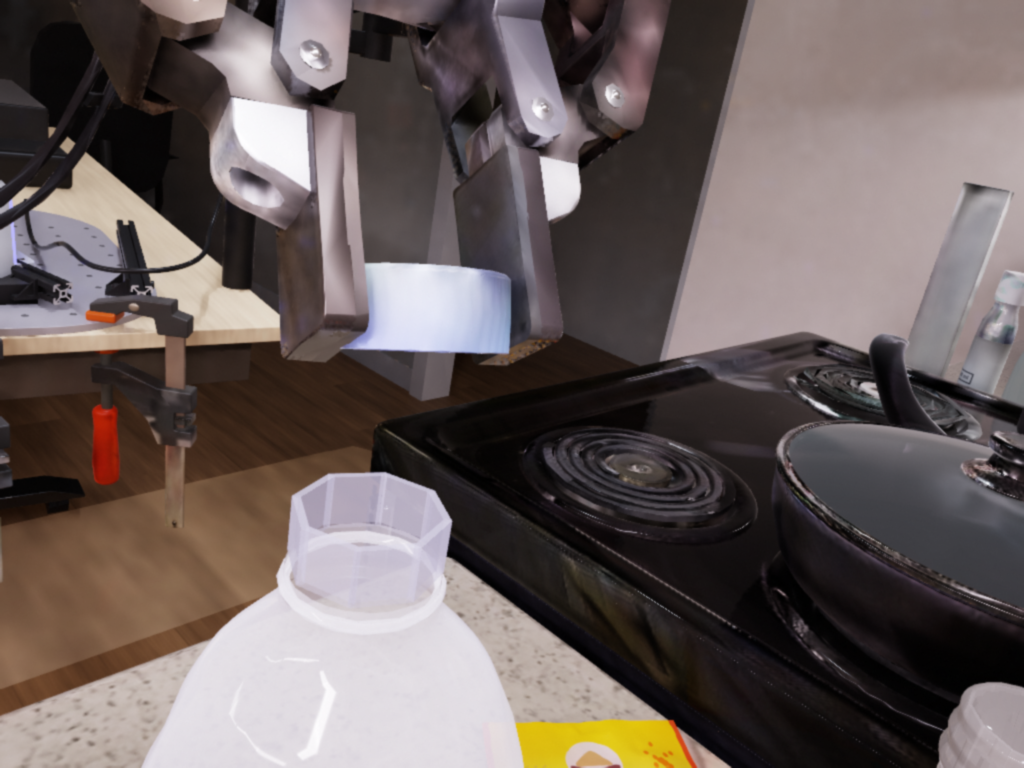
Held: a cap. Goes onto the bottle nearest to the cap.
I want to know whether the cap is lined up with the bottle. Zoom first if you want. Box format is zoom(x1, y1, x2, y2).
zoom(160, 210, 540, 590)
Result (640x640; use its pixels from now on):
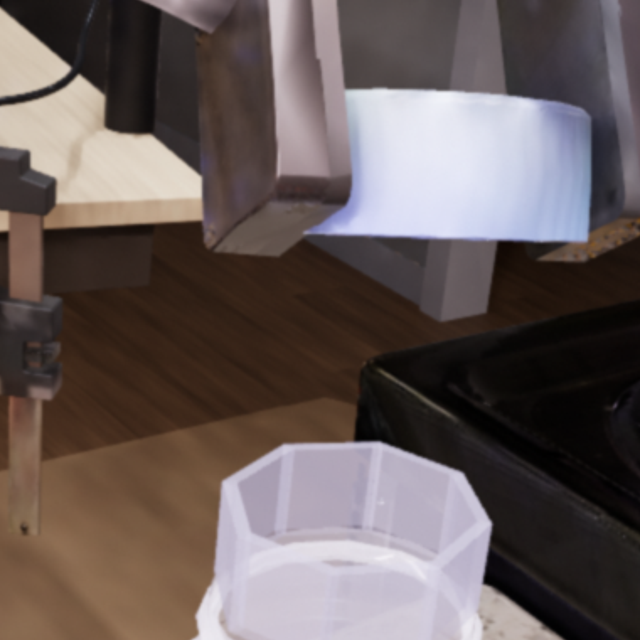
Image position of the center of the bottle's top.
(357, 502)
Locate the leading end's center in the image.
(432, 237)
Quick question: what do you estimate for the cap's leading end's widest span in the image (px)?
313 px
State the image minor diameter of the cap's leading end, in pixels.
6 px
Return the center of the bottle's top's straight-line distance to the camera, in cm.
14.6 cm
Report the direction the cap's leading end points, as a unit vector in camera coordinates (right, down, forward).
[-0.04, 1.00, 0.04]
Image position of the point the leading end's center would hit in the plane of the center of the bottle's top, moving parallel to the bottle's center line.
(403, 444)
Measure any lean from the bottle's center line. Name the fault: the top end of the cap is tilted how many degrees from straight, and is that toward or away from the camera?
19 degrees away from the camera
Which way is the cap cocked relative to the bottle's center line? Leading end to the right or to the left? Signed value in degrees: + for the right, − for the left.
6
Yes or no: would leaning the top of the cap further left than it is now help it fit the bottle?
no
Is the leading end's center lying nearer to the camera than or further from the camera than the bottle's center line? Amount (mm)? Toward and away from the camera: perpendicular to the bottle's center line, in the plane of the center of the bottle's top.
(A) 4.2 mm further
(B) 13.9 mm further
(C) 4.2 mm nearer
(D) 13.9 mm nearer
B
